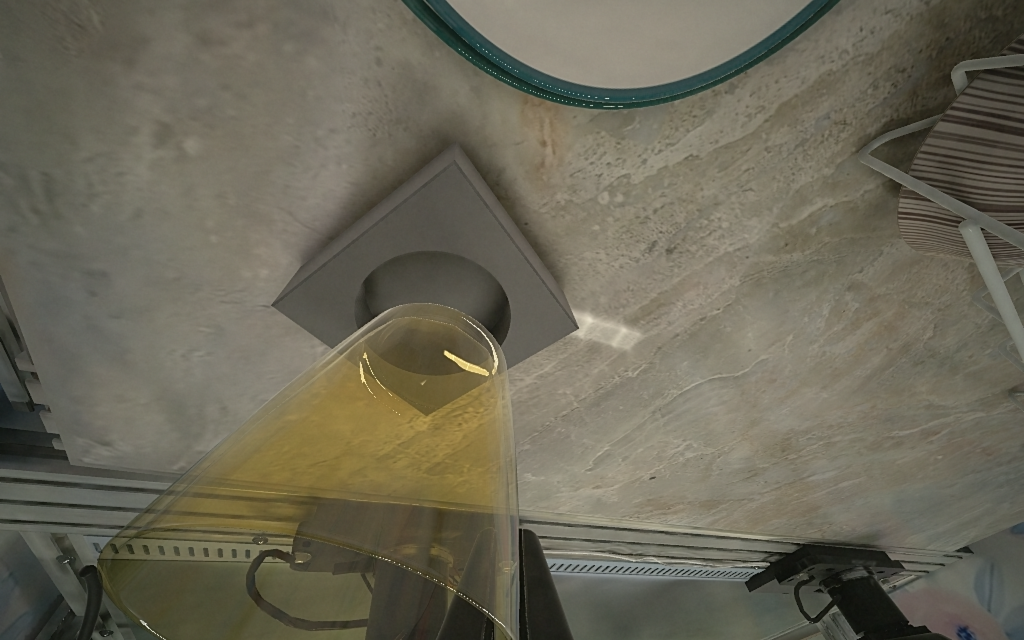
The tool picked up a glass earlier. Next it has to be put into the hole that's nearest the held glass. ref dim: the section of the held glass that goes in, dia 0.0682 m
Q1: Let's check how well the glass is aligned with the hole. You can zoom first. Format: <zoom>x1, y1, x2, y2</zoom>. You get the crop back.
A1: <zoom>170, 100, 710, 640</zoom>
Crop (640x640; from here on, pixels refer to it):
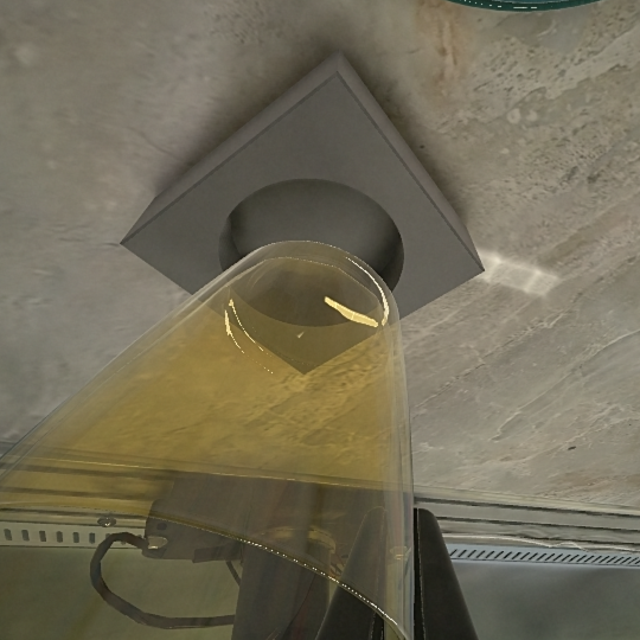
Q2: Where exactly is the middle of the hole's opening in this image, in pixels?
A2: [314, 261]
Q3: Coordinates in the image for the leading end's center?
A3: [313, 314]
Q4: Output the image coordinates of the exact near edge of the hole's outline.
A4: [321, 179]
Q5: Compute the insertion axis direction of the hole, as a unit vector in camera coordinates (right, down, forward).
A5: [-0.11, -0.59, 0.80]
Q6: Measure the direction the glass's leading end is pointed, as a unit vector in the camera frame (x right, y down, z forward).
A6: [0.08, -0.51, 0.86]
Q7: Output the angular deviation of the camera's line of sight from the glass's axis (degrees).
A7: 41°
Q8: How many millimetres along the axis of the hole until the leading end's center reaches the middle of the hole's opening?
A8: 21.8 mm
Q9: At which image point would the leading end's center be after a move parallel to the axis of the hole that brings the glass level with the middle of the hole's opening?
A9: [316, 276]
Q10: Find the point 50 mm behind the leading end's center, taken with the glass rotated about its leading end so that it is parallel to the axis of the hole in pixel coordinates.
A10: [301, 446]
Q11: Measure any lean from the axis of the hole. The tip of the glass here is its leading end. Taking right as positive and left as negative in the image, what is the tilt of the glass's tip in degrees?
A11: 12°
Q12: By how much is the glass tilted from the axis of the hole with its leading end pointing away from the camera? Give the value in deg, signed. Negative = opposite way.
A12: 3
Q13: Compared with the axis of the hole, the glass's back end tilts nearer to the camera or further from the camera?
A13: Nearer
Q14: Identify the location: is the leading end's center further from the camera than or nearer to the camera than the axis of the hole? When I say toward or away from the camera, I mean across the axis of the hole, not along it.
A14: Further
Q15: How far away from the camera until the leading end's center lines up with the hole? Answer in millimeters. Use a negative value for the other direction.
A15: -7.3
